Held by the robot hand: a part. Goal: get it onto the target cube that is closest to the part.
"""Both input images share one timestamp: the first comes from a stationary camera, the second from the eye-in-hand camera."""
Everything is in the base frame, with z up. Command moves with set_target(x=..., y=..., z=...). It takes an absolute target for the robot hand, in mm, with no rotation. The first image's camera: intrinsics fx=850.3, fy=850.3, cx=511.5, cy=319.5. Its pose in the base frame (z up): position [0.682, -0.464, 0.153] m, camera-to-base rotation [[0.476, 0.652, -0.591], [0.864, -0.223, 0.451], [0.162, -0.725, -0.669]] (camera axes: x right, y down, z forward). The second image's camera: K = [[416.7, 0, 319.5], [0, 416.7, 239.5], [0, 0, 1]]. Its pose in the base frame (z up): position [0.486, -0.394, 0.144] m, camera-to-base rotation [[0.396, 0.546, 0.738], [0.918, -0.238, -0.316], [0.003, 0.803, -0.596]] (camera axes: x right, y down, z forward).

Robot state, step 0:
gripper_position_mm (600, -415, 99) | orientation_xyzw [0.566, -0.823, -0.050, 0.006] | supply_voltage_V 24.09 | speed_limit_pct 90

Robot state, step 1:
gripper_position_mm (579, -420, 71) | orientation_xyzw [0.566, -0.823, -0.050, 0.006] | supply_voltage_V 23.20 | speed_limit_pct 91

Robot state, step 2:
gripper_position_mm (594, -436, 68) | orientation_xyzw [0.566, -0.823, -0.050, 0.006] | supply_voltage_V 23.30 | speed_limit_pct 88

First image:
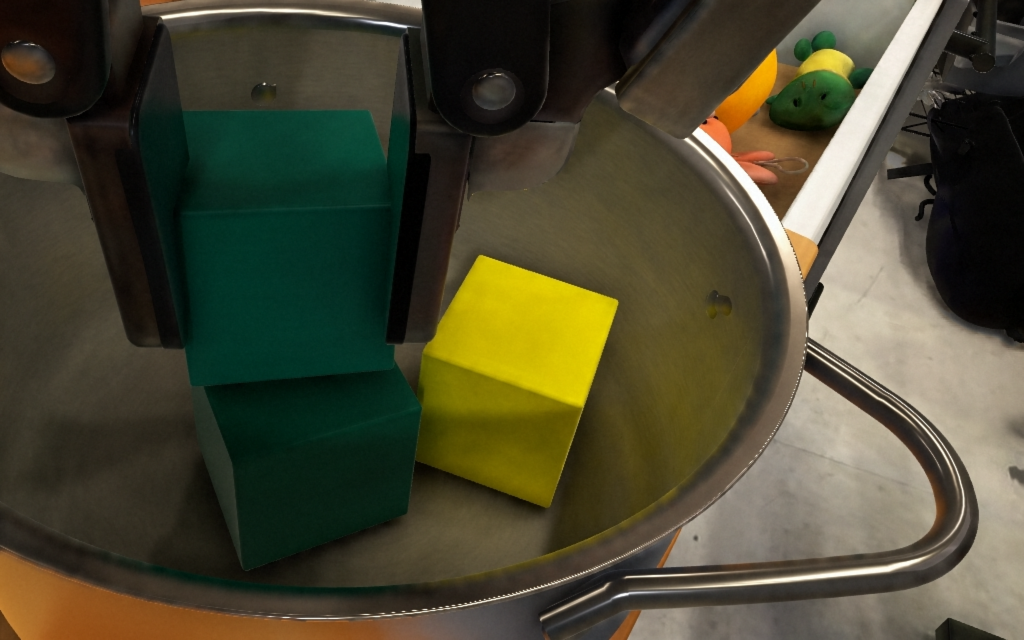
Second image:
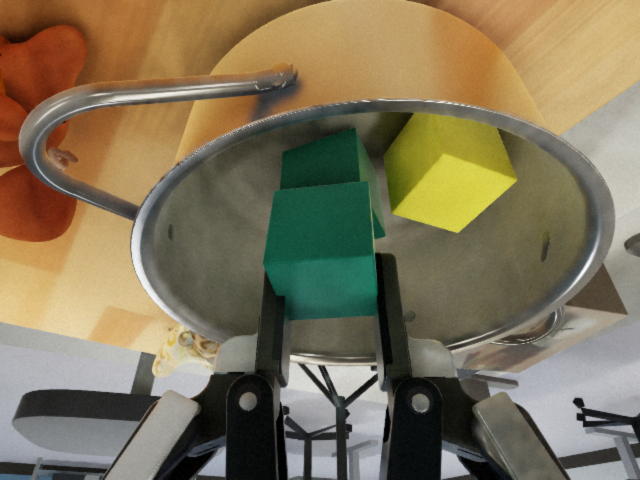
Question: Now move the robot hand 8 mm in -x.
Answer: set_target(x=586, y=-436, z=68)
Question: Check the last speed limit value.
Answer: 88%
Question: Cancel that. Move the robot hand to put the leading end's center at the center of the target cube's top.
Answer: set_target(x=602, y=-437, z=65)
